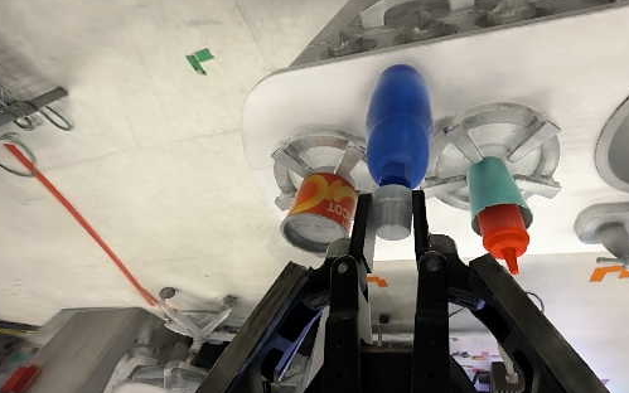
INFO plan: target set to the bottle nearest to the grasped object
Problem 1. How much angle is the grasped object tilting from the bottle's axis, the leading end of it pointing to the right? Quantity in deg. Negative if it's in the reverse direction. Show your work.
Leading end at (393, 196)
20 mm back along its center line: (392, 227)
If it were straight, that would be at (391, 223)
The difference has a component of 1.9 px to the right
At about 1.9 px/mm, that's 1.9 / 1.9 = 1.0 mm
Its back end leans asin(1.0 / 20) = 3° that way, so its leading end points to the left
Answer: -3
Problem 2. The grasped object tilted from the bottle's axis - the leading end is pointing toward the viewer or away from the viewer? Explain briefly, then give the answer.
If it were straight, the grasped object would be seen about 45° from end-on
It's seen about 56° from end-on
Its back end leans 56 - 45 = 11° away from the viewer, so its leading end points toward the viewer
Answer: toward
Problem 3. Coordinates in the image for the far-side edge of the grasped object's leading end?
(392, 208)
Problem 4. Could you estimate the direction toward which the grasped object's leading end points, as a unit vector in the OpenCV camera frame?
[0.04, -0.80, 0.59]
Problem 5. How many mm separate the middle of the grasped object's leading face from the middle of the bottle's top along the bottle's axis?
9.1 mm
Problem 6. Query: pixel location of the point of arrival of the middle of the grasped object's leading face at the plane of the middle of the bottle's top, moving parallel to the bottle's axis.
(394, 185)
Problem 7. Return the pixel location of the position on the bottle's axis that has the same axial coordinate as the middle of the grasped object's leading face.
(393, 196)
